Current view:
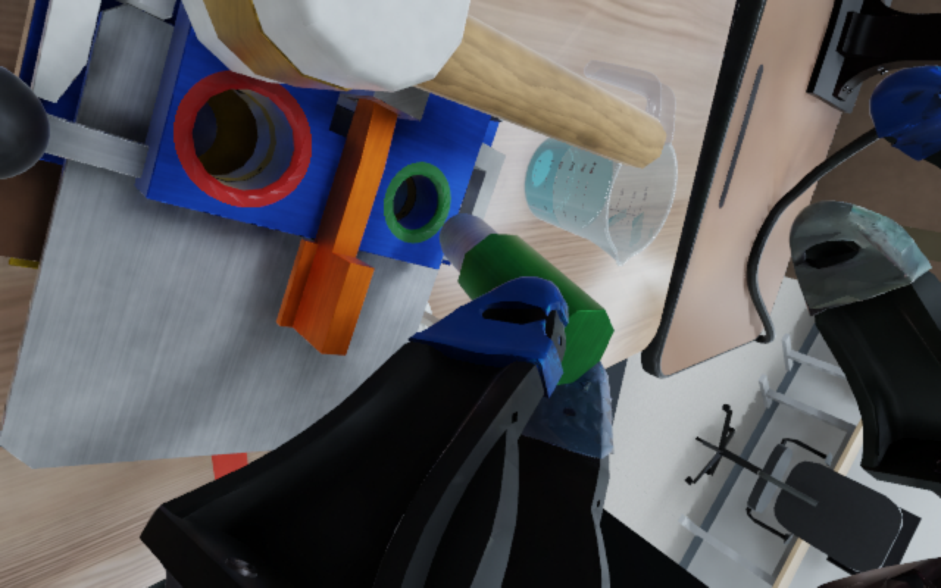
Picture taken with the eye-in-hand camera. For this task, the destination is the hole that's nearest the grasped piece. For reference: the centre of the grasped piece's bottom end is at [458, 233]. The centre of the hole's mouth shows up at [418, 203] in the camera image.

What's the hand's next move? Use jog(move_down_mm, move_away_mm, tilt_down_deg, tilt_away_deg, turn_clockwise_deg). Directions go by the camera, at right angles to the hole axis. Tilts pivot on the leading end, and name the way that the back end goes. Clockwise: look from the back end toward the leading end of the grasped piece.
jog(-4.6, -9.8, -14, 8, 0)
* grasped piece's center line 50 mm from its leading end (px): [543, 317]
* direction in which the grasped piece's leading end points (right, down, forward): [-0.45, -0.52, 0.73]
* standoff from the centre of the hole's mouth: 12.6 mm
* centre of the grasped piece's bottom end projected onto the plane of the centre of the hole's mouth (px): [435, 224]
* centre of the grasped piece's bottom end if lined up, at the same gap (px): [441, 211]
